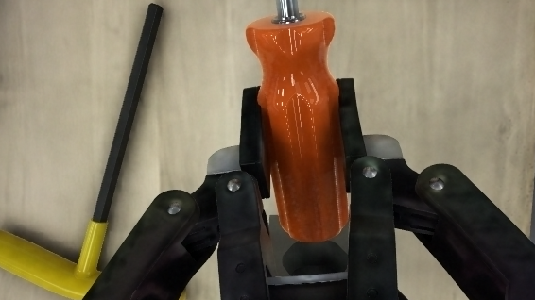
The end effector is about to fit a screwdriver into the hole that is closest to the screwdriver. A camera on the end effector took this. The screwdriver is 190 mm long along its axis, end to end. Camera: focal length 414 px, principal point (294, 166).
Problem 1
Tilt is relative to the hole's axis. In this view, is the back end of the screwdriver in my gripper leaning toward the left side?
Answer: Yes
